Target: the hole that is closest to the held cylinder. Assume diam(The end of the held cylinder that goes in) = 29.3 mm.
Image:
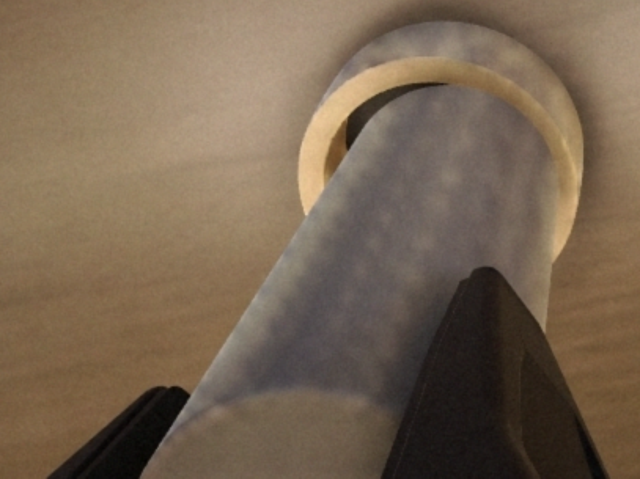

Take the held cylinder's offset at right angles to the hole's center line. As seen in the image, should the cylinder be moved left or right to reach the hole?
Left

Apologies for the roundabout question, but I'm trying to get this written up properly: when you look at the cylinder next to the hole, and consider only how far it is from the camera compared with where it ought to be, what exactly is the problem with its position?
It's too close to the camera

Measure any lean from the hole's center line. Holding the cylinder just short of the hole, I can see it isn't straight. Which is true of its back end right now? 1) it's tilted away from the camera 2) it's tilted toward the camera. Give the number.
2

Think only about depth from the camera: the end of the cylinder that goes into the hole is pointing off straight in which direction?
Away from the camera
